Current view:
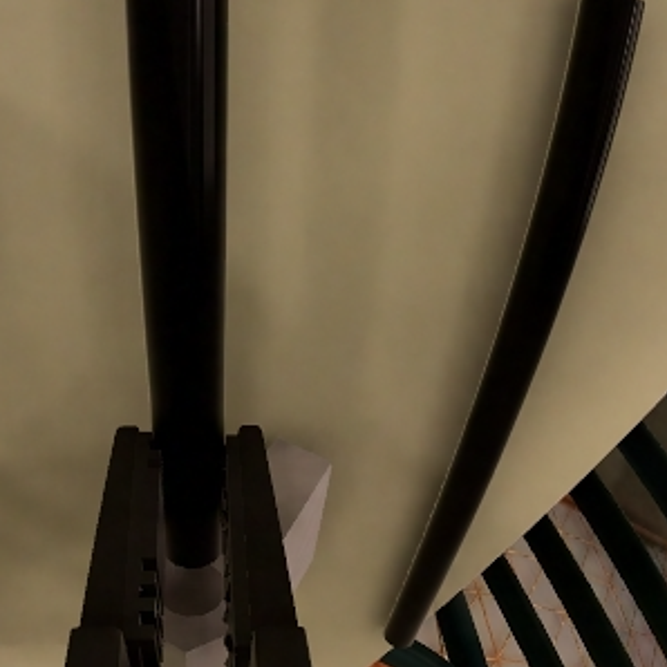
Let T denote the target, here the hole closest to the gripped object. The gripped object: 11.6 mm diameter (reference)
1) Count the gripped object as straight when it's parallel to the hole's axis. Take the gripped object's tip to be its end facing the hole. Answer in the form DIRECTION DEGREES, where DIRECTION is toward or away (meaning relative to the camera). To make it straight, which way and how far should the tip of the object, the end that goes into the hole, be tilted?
away 2

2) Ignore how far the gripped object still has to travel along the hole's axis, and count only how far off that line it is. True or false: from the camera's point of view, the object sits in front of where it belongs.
False

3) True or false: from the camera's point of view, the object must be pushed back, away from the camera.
False

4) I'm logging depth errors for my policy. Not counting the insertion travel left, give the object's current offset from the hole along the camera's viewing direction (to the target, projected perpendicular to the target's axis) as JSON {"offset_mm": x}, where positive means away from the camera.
{"offset_mm": 4.1}
